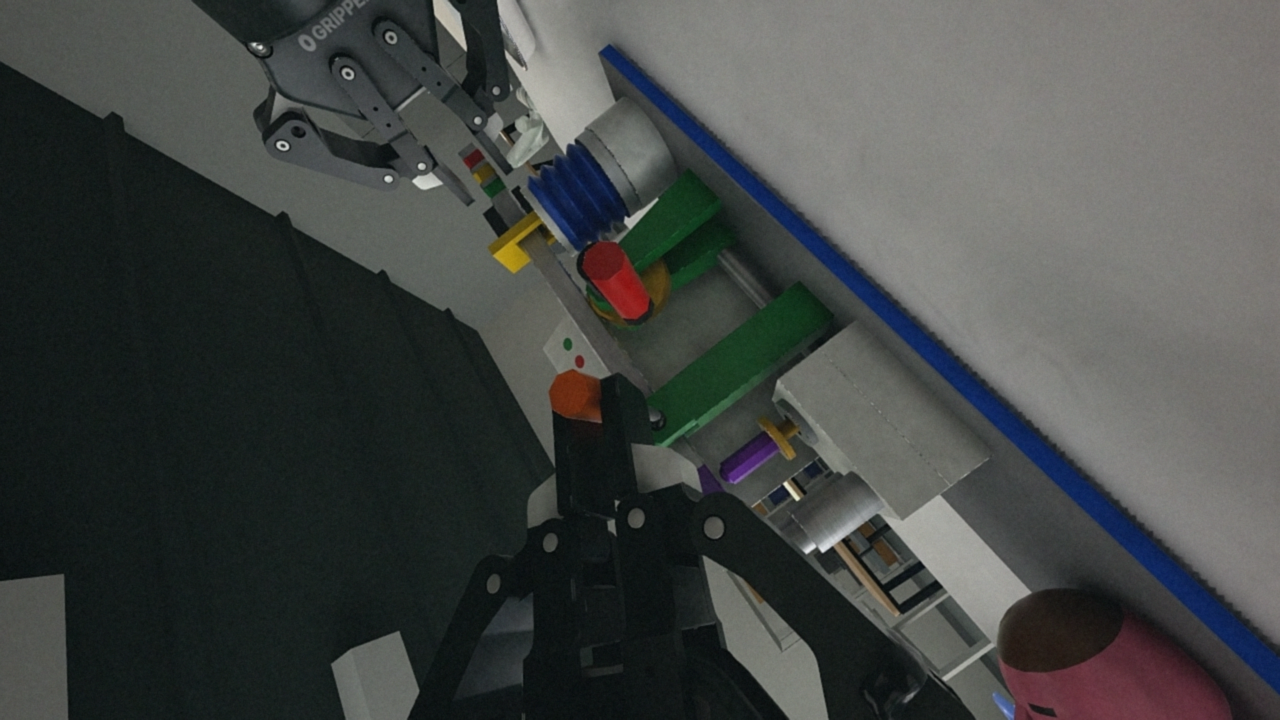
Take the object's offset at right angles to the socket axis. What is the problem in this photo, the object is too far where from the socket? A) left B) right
B
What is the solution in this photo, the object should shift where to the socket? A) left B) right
A
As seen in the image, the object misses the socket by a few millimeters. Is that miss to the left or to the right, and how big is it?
To the right, 4 mm
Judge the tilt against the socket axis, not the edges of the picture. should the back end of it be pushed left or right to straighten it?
right
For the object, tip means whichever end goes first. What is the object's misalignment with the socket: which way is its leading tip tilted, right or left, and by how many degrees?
Right, 9 degrees
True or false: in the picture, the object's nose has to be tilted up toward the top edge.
False
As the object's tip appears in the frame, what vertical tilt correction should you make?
Tip tilted down
